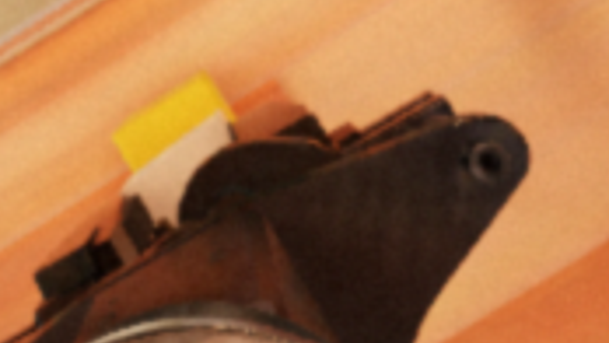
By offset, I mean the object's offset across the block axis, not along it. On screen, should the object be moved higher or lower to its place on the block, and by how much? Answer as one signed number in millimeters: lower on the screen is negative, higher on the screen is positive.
+6.9 mm
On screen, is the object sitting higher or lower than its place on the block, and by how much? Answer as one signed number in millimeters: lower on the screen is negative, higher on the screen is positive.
-6.9 mm
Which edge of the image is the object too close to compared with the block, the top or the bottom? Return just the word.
bottom
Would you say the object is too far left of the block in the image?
No
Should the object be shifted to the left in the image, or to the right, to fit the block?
It should be shifted to the left.
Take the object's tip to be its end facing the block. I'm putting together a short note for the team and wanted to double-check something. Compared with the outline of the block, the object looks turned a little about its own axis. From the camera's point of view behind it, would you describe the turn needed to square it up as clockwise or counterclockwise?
Clockwise
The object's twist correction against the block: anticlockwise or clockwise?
The twist correction is clockwise.
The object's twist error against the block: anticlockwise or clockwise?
The twist error is anticlockwise.
